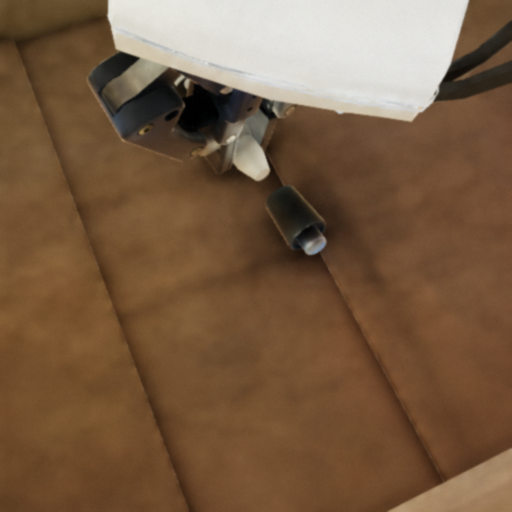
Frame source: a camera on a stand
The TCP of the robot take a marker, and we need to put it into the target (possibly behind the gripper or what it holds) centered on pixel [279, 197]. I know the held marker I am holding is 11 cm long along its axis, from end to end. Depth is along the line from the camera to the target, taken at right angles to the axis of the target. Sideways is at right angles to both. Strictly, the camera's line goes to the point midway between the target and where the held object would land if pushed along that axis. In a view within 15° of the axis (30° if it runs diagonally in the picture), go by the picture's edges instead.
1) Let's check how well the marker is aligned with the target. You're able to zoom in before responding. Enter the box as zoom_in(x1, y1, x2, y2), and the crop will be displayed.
zoom_in(210, 140, 310, 240)
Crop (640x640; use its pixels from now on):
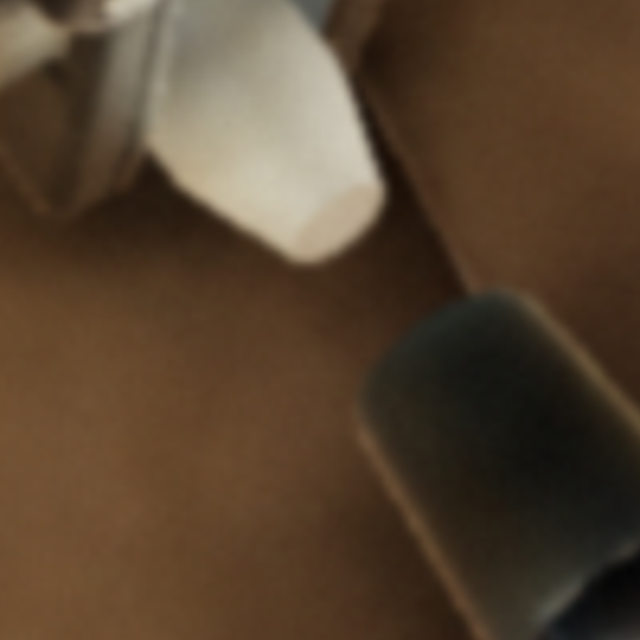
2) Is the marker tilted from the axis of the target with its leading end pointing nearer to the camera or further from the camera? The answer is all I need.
Further
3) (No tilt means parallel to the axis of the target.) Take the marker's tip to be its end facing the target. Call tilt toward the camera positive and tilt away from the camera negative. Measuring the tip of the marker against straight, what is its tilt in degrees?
-6°
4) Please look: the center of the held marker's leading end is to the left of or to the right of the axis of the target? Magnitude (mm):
0.0 mm
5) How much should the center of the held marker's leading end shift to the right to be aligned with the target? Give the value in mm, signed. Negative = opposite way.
0.0
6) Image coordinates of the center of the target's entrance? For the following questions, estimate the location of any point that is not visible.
(446, 368)
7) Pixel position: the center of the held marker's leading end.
(338, 222)
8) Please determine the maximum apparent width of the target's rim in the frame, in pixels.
209
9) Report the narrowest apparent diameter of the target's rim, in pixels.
96
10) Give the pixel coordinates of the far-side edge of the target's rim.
(475, 406)
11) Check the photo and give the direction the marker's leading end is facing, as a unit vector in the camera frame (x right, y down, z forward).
[0.57, 0.76, -0.32]
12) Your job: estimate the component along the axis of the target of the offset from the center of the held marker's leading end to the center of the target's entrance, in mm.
14.4
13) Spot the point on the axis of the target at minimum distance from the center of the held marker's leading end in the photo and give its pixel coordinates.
(339, 224)
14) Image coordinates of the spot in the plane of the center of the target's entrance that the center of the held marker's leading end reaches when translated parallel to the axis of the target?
(445, 367)
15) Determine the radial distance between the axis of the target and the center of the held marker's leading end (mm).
0.2
